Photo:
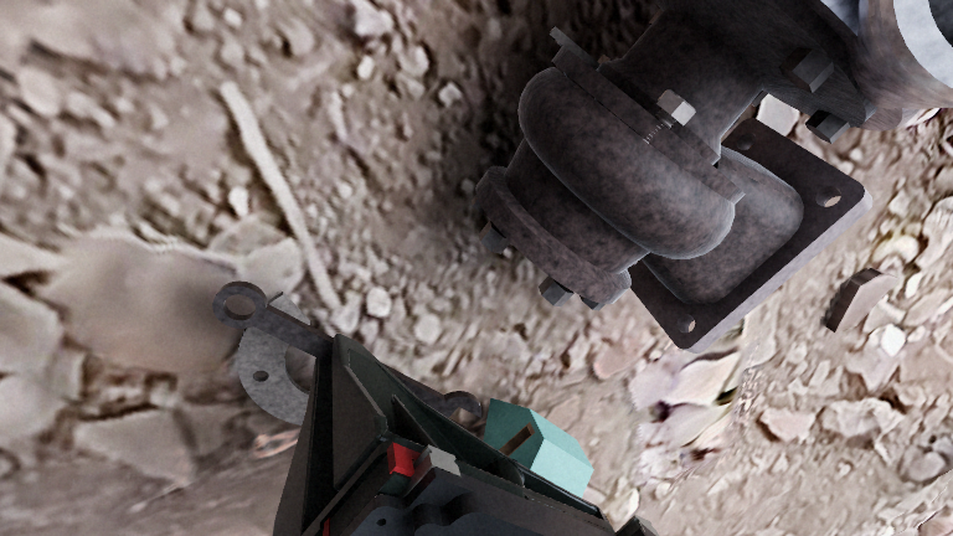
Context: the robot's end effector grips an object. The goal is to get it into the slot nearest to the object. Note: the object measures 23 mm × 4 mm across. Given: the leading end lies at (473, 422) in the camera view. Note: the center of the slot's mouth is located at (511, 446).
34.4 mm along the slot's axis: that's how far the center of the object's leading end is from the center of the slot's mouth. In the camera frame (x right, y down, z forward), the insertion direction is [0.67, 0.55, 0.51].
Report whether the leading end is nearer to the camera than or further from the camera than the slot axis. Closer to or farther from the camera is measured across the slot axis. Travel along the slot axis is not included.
nearer

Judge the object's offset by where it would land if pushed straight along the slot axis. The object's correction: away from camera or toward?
Away from the camera.

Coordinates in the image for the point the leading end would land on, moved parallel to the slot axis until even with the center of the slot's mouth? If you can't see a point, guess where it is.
(519, 449)

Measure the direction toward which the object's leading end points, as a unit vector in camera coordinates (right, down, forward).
[0.75, 0.51, 0.42]

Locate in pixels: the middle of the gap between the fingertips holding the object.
(355, 358)

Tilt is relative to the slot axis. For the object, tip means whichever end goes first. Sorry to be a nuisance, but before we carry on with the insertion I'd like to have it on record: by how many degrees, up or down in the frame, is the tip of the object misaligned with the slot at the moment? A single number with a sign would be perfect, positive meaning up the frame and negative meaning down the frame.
+2.9°

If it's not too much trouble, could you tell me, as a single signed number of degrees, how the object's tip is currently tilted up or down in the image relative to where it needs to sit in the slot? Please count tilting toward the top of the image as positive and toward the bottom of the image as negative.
+2.9°

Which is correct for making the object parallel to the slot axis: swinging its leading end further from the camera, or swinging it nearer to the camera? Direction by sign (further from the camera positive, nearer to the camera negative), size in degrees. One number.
6.4

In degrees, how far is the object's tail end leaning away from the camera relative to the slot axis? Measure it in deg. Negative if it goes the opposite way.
6.4

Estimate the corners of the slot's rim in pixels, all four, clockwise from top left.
(492, 457), (526, 425), (531, 435), (495, 466)
